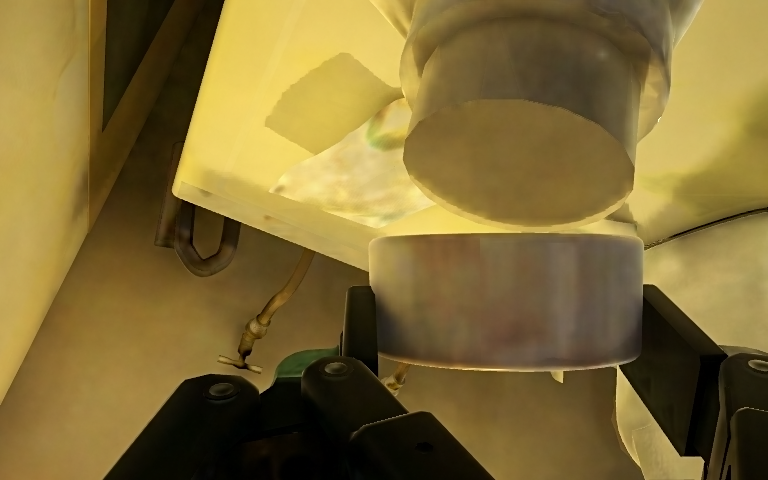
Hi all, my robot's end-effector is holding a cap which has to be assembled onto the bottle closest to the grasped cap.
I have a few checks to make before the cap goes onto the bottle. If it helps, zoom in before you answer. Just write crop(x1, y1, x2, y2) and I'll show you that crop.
crop(348, 60, 768, 480)
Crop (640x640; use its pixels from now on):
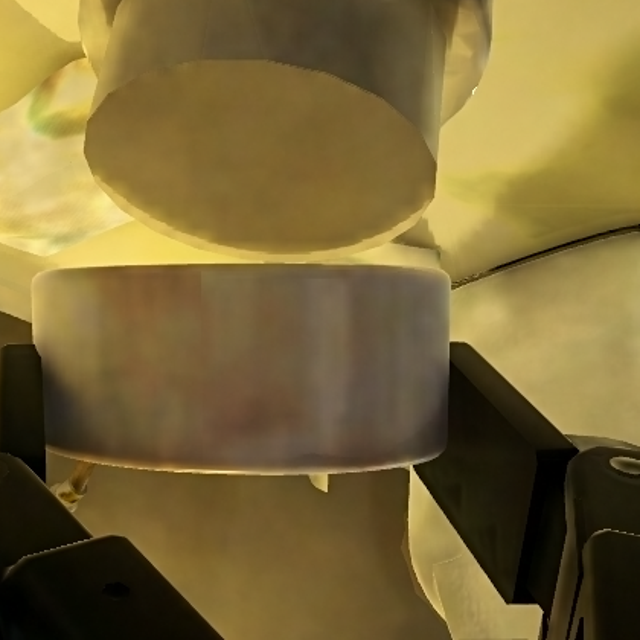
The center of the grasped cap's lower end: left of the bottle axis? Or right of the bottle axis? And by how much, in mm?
left, 0.3 mm
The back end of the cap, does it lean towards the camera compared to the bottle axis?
no
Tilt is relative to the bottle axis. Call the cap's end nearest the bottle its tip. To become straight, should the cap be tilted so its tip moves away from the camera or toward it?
It should be tilted so its tip moves away from the camera.
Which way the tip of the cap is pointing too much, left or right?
It points too much to the left.
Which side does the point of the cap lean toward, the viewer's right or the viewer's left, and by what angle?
The viewer's left, 10°
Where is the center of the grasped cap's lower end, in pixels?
(234, 270)
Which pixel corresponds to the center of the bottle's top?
(252, 175)
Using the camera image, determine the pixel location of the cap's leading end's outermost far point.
(218, 275)
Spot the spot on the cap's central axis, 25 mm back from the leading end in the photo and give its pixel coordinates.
(234, 435)
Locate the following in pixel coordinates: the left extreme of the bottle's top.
(81, 148)
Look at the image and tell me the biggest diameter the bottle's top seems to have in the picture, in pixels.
354 px
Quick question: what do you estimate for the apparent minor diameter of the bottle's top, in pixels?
199 px
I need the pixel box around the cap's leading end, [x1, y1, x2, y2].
[33, 262, 449, 275]
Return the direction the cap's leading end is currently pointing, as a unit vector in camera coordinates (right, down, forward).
[0.00, -1.00, 0.03]
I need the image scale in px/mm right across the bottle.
6.4
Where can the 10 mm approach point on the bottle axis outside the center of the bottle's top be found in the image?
(243, 228)
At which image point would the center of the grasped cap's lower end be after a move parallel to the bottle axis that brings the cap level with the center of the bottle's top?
(250, 176)
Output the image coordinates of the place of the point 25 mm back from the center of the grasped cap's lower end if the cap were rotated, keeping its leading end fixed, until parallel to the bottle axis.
(207, 422)
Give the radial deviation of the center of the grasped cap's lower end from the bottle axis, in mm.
0.4 mm
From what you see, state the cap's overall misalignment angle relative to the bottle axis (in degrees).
29°
